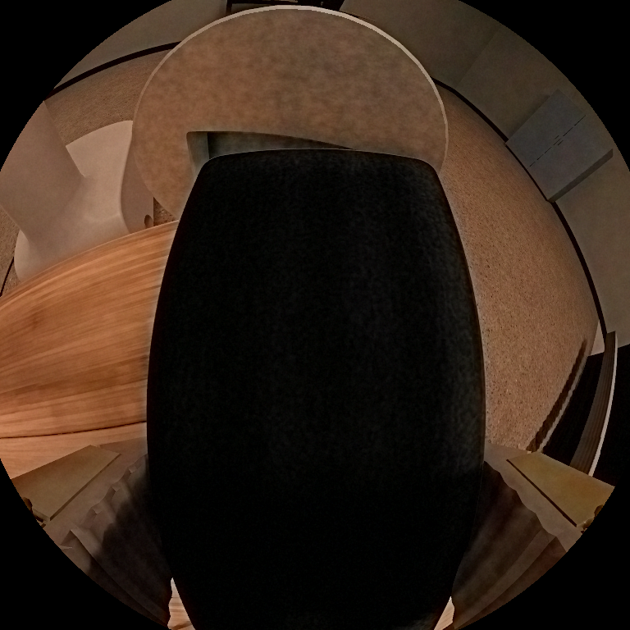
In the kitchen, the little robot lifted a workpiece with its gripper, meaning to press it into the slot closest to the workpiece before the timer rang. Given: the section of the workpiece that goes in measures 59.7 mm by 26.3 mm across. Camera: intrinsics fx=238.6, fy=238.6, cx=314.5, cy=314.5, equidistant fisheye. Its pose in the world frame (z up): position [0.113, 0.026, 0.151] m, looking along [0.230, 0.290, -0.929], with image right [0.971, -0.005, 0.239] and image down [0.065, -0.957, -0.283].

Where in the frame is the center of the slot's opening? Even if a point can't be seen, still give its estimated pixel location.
(285, 172)
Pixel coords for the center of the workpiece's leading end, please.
(317, 181)
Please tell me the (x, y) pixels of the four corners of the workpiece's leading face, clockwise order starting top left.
(209, 155), (425, 156), (400, 214), (234, 213)
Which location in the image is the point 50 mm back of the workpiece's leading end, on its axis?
(314, 364)
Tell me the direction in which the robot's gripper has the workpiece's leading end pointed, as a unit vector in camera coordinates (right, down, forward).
[0.02, -0.96, 0.28]
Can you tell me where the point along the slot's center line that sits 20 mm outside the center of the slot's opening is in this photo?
(279, 218)
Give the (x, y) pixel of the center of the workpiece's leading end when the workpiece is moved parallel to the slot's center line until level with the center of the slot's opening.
(316, 165)
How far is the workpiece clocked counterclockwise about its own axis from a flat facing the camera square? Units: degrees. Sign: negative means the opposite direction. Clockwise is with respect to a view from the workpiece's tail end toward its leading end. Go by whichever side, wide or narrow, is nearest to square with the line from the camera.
0.7
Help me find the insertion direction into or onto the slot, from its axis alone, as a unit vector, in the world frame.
[0.00, 1.00, 0.00]
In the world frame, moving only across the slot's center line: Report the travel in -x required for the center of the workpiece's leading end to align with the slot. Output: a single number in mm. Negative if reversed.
9.1
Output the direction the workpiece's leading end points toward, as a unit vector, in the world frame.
[0.02, 1.00, 0.02]
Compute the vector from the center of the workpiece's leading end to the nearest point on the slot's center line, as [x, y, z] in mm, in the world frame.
[-9.1, 0.0, -4.8]
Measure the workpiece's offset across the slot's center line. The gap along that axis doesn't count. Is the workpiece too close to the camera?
Yes.
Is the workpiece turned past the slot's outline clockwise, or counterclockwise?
counterclockwise
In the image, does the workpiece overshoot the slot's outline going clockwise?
No.
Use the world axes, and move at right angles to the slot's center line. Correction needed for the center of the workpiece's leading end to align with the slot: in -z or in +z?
-z
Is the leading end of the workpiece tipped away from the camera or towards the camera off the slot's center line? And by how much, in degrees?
Towards, 0.8 degrees
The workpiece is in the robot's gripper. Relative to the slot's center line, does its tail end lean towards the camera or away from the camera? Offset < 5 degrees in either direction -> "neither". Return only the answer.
neither
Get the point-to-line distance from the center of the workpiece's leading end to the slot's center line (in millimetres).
10.3 mm
